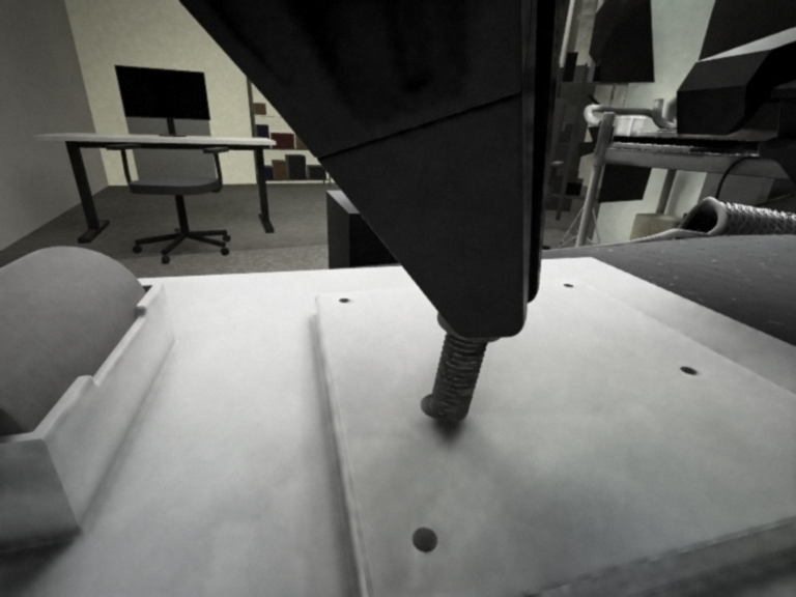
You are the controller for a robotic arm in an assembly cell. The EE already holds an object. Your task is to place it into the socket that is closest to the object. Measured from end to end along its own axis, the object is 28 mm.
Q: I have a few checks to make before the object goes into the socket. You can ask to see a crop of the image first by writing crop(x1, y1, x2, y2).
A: crop(350, 320, 510, 480)
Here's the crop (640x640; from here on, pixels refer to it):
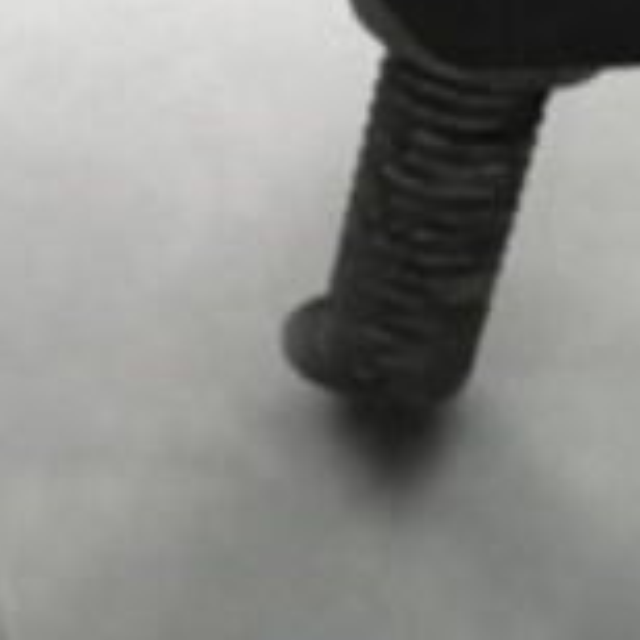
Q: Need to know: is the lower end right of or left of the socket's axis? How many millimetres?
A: Right, 1.7 mm
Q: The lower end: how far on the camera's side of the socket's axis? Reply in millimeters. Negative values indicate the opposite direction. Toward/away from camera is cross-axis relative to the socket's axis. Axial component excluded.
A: 3.5
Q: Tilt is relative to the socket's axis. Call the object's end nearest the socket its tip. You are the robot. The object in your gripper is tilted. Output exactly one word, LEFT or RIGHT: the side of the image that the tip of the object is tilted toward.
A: LEFT
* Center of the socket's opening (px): (362, 342)
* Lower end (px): (392, 357)
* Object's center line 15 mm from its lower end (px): (454, 117)
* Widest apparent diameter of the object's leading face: 159 px
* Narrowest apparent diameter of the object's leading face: 99 px
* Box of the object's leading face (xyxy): [315, 306, 469, 413]
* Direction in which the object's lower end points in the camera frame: [-0.15, 0.90, 0.42]
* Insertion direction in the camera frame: [-0.04, 0.92, 0.39]
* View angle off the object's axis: 51.6 degrees
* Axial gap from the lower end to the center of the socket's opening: 2.0 mm
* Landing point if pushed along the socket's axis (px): (389, 388)
